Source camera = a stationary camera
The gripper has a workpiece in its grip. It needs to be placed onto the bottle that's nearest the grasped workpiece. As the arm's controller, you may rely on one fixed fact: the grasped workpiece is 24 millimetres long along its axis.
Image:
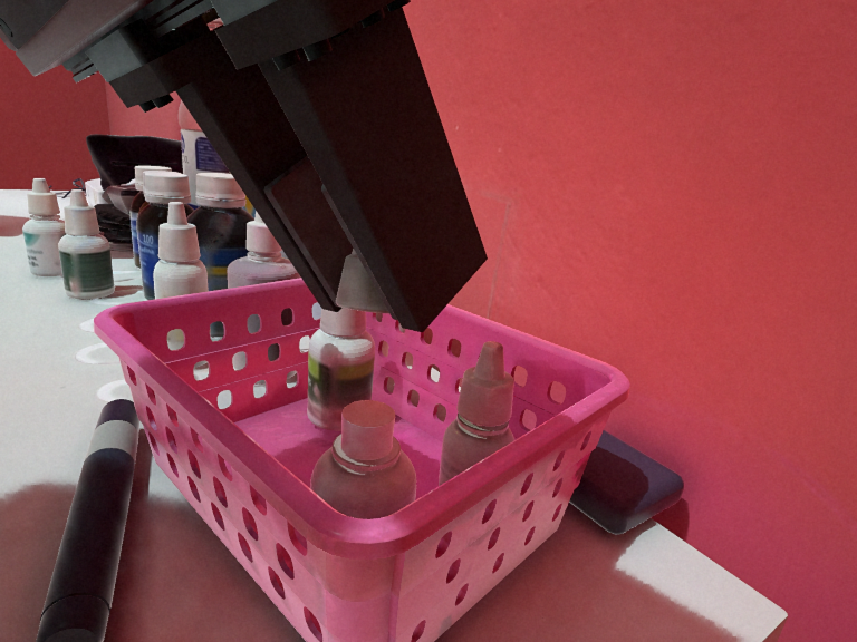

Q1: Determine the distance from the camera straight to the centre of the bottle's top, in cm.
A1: 14.4 cm

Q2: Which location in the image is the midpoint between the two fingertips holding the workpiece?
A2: (400,282)

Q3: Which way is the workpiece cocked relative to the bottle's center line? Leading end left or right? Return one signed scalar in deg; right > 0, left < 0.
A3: -3

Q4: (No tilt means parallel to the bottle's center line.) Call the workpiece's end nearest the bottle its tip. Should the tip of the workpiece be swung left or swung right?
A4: It should be swung right.

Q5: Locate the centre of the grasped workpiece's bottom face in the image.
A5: (374,309)

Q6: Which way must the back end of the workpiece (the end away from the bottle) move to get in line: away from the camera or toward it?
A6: Toward it

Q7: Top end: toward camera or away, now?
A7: away

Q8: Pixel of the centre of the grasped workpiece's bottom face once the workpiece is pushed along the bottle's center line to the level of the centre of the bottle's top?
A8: (368,412)

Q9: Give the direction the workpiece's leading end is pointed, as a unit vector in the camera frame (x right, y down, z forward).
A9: [-0.12, 0.99, 0.11]

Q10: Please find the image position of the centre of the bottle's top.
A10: (368,412)

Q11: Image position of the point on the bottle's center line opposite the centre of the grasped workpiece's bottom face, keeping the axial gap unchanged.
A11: (375,309)

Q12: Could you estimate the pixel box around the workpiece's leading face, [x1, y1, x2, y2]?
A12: [335, 303, 413, 315]

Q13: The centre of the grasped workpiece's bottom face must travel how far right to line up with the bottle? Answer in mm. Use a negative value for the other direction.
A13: 0

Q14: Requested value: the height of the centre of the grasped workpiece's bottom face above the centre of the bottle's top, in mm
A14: 30 mm

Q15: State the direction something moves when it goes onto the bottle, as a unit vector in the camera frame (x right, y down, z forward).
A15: [-0.09, 0.94, 0.34]

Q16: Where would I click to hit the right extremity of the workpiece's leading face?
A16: (413,313)

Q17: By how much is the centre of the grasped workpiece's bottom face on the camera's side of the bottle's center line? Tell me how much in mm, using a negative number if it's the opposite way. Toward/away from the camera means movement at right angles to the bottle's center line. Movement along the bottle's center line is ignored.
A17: 0
